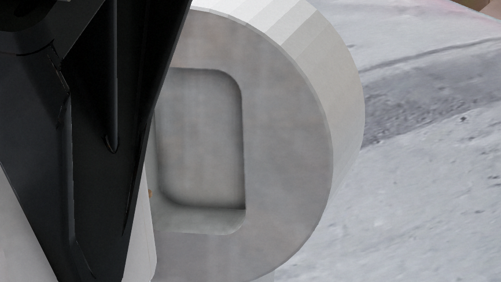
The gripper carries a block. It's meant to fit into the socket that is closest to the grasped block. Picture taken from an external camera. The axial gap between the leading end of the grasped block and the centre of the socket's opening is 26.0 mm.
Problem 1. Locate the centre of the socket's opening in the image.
(187, 151)
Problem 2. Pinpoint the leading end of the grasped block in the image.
(139, 165)
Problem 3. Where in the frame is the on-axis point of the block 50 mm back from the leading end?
(6, 273)
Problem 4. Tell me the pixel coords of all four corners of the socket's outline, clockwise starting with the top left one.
(126, 65), (240, 70), (246, 237), (136, 229)
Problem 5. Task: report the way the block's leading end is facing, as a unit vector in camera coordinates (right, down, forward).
[0.46, -0.43, 0.78]
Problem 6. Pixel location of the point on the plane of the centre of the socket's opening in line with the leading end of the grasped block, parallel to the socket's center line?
(175, 131)
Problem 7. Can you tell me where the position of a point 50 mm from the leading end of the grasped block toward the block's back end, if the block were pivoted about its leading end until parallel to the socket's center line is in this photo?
(54, 246)
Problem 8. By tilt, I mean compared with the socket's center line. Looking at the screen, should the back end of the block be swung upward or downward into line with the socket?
upward
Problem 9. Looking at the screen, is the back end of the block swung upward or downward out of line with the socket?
downward
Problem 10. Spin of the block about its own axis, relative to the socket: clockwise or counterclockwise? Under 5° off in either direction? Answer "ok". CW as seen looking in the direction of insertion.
ok
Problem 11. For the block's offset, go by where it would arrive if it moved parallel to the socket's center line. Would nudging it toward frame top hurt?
Yes
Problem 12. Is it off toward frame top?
Yes
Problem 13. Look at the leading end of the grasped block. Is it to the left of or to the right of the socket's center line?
Left
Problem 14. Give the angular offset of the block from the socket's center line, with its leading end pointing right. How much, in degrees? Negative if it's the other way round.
14
